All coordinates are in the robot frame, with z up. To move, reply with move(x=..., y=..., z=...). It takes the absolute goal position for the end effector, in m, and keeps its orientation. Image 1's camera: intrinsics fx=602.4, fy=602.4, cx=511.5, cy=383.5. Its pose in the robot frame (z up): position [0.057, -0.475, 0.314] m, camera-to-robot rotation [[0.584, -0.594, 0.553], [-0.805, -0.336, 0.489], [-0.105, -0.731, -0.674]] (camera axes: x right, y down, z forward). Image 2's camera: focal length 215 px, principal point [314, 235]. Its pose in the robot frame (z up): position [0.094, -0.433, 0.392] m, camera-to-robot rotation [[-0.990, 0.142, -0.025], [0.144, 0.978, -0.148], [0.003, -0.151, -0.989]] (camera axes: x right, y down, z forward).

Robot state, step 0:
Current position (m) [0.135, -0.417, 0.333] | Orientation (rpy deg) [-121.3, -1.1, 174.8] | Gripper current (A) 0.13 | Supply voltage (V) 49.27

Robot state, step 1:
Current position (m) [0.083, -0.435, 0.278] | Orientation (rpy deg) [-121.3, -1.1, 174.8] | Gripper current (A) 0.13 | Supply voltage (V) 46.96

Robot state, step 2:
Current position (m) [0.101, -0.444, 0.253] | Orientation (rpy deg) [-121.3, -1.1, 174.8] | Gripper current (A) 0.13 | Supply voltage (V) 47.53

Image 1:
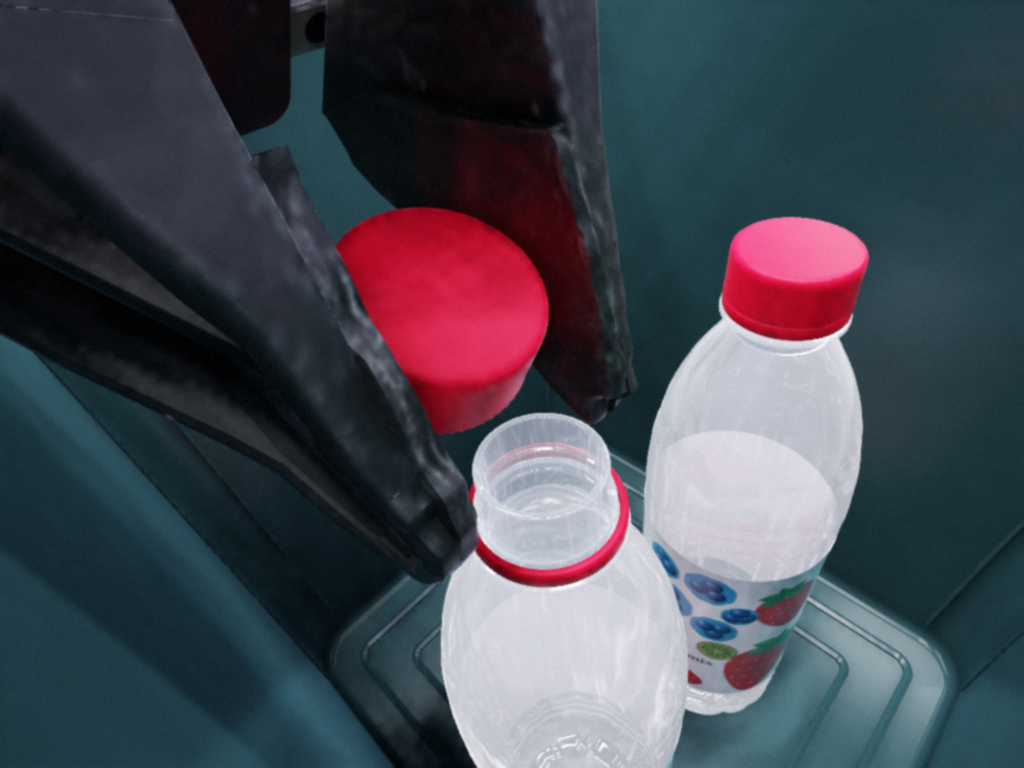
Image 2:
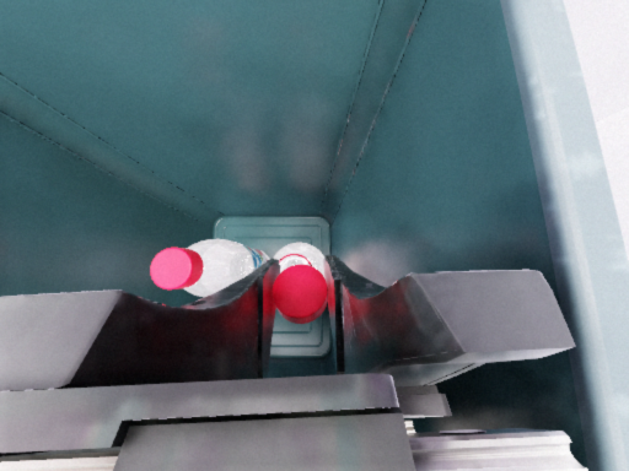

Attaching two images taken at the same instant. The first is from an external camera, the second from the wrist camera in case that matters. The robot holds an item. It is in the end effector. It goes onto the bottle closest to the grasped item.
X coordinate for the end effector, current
0.101
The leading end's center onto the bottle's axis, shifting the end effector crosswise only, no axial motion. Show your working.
Now at [0.101, -0.444, 0.253]
Move by [0.007, -0.014, 0.000]
x: 0.101 + 0.007 = 0.108
y: -0.444 - 0.014 = -0.458
z: 0.253 + 0.000 = 0.253
Answer: move(x=0.108, y=-0.458, z=0.253)
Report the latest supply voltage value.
47.53 V
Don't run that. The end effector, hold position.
move(x=0.101, y=-0.444, z=0.253)
